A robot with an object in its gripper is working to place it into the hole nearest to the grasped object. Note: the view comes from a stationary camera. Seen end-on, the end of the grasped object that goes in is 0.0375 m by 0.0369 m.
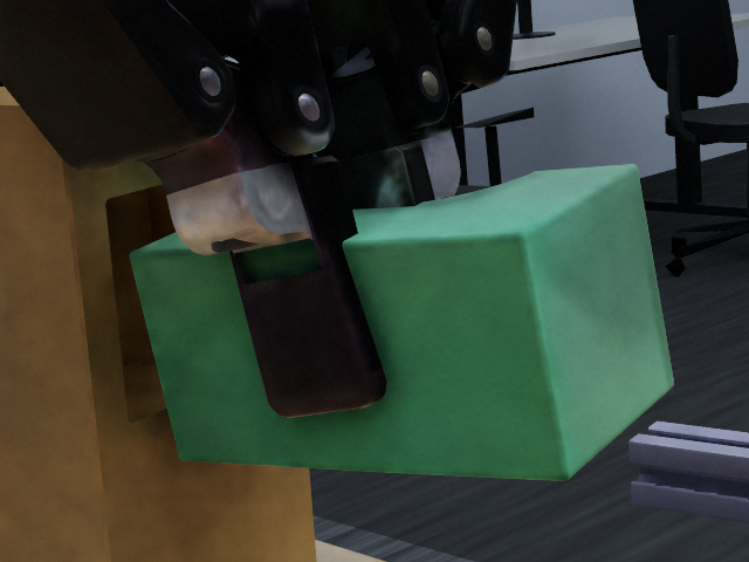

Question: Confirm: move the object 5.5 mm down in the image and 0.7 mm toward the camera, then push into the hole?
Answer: Not yet. That move goes the wrong way. Tilt the object's back end 5 degrees down in the image and 3 degrees away from the camera, pivoting on its leading end. Roll it 6 degrees clockwise, as seen from its back end. Shift the object 5.5 mm up in the image and 0.7 mm toward the camera. Then slide it straight in.
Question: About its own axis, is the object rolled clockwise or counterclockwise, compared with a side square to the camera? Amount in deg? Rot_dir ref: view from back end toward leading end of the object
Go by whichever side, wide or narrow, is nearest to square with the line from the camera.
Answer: Counterclockwise, 19 degrees
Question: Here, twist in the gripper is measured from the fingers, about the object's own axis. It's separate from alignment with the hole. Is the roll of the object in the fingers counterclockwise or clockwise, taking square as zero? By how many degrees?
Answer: Counterclockwise, 7 degrees
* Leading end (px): [222, 321]
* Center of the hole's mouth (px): [192, 287]
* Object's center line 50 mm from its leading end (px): [464, 319]
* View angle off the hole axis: 50 degrees
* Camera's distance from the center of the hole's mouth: 29.1 cm
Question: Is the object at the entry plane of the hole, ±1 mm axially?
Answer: No
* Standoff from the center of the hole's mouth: 6.8 mm
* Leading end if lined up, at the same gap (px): [223, 290]
